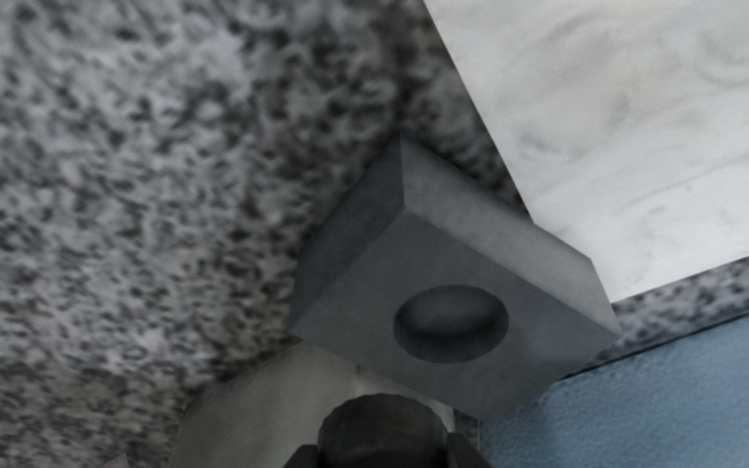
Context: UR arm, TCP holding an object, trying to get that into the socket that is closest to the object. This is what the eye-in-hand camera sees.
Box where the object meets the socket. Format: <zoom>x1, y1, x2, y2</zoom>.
<zoom>190, 48, 610, 468</zoom>
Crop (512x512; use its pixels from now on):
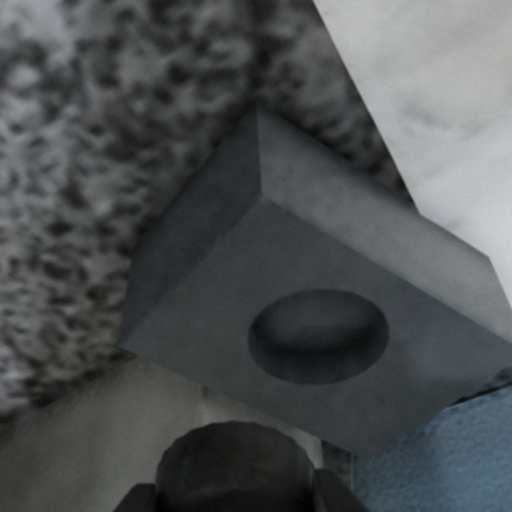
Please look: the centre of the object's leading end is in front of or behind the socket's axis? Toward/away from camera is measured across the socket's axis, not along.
In front
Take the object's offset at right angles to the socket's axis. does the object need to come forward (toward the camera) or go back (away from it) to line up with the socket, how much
back, 2 mm
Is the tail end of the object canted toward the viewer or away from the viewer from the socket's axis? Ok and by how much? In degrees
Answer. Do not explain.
Toward, 10 degrees
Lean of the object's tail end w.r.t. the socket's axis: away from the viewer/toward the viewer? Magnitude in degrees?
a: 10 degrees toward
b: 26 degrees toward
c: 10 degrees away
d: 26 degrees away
a
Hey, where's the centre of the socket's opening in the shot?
[318, 339]
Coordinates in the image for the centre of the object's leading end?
[235, 476]
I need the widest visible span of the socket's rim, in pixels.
143 px
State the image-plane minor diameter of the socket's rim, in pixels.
96 px
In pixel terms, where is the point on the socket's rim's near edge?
[317, 288]
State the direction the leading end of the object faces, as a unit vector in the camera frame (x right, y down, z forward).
[0.01, -0.48, 0.88]
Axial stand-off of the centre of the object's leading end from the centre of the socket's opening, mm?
30 mm
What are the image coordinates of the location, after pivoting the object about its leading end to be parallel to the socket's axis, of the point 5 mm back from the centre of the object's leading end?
[235, 505]
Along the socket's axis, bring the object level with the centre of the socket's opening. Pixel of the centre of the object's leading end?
[234, 338]
